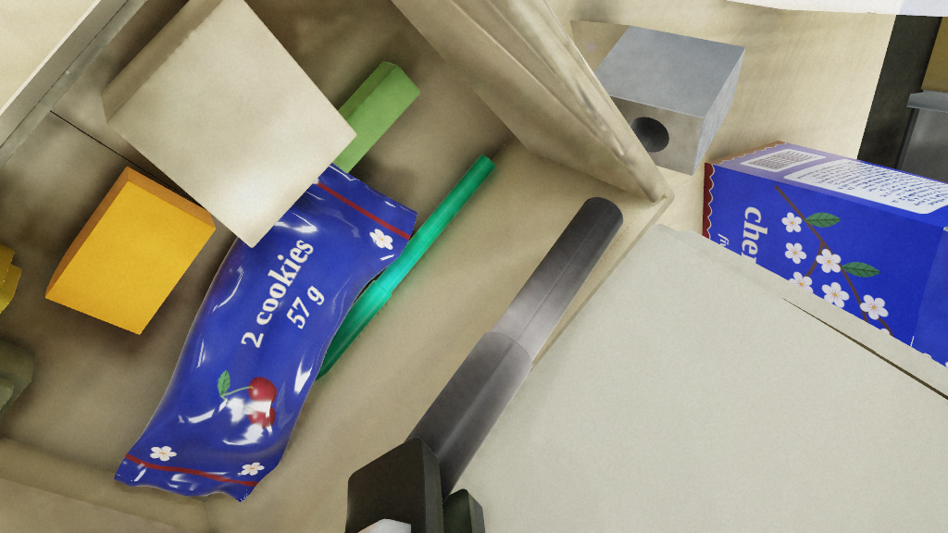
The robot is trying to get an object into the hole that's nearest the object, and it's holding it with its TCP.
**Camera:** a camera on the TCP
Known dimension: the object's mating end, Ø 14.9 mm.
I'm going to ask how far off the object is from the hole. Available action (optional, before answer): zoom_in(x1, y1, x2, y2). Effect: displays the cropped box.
zoom_in(420, 90, 740, 410)
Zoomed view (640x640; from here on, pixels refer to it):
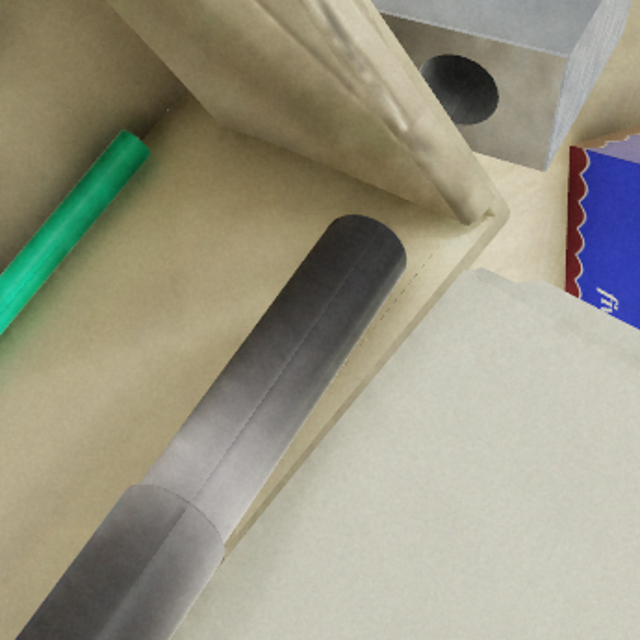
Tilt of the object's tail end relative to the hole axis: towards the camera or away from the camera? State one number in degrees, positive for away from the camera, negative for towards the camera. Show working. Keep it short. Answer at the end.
Leading end at (367, 247)
50 mm back along its center line: (222, 454)
If it were straight, that would be at (226, 466)
The difference has a component of 7.2 px towards the camera
At about 3.05 px/mm, that's 7.2 / 3.05 = 2.4 mm
Its tail end leans asin(2.4 / 50) = 3° that way, so its leading end points away from the camera
So: -3
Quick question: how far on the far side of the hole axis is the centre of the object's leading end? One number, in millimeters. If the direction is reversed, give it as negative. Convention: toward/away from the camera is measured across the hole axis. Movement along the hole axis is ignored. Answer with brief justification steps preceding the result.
Leading end at (367, 247), hole at (456, 90)
Gap along the axis ≈ 46.8 mm
Pushed straight in, it lands at (472, 83)
Its miss has a component of 14.1 px towards the camera
Scale that way ≈ 4.08 px/mm
Offset = 14.1 / 4.08 = 3.5 mm
So: -3.5
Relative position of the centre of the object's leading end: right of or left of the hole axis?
Right
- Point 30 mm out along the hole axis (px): (391, 190)
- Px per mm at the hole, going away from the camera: 4.0
